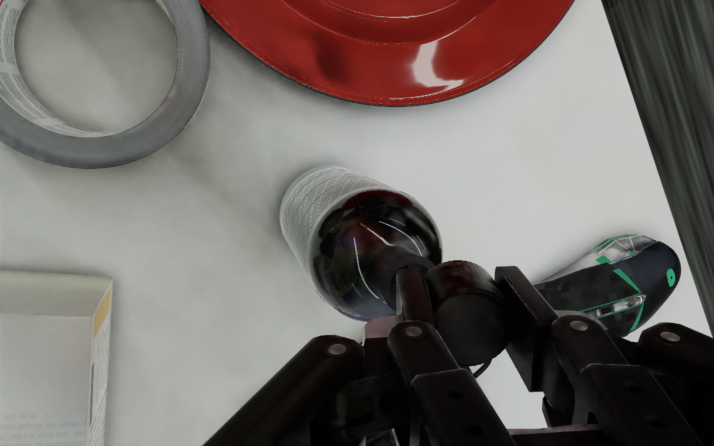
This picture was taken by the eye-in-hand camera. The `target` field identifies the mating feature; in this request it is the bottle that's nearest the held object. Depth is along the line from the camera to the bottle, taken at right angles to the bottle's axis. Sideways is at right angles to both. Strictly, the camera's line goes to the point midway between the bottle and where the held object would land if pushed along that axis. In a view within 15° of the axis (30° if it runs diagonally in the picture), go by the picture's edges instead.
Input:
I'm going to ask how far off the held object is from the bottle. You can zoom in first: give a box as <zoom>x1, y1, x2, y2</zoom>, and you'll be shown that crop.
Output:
<zoom>340, 170, 520, 350</zoom>
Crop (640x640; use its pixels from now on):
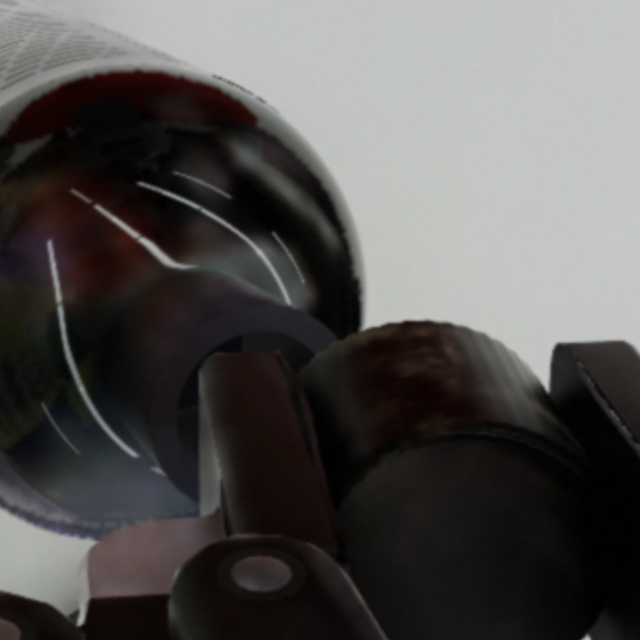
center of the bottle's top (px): (254,410)
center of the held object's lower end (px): (408,451)
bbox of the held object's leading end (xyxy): [261, 318, 555, 576]
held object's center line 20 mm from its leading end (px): (459,569)
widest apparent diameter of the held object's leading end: 298 px
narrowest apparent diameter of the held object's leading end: 253 px
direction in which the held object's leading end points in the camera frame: [-0.03, -0.35, 0.94]
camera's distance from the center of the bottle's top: 18.7 cm
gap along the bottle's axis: 19.8 mm
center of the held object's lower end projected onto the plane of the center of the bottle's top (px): (318,382)
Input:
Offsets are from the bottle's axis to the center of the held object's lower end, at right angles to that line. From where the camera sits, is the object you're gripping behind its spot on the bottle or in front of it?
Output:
Behind
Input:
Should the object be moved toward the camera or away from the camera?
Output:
toward the camera
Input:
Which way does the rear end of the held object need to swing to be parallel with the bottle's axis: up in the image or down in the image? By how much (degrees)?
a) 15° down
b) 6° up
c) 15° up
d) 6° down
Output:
c
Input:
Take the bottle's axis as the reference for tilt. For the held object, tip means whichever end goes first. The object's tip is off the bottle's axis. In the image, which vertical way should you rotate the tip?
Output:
Down
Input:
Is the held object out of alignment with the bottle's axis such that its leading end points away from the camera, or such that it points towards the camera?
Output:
away
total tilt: 16°
